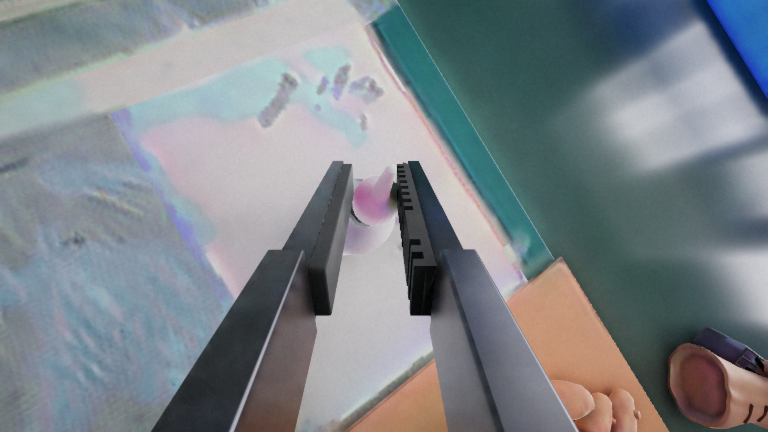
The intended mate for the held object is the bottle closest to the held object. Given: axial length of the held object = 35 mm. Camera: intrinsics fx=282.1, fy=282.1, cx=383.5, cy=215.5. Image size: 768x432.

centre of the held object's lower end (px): [374, 204]
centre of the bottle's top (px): [366, 207]
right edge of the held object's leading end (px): [396, 205]
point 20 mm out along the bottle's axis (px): [376, 195]
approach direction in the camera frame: [-0.21, 0.16, 0.96]

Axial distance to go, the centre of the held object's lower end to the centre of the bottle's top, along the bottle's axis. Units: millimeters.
Unclear when looking along the axis: probably 0 to 10 mm. A side view would settle it.
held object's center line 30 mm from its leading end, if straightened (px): [394, 181]
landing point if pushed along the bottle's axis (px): [373, 205]
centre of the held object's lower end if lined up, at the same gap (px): [367, 207]

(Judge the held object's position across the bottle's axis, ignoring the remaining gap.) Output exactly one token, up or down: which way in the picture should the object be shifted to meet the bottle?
down

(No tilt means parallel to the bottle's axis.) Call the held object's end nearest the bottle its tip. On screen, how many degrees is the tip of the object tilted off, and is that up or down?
3°, down

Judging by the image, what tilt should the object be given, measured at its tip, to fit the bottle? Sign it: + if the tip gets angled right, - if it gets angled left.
-4°

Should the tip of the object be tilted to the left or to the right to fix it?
The tip should be tilted to the left.
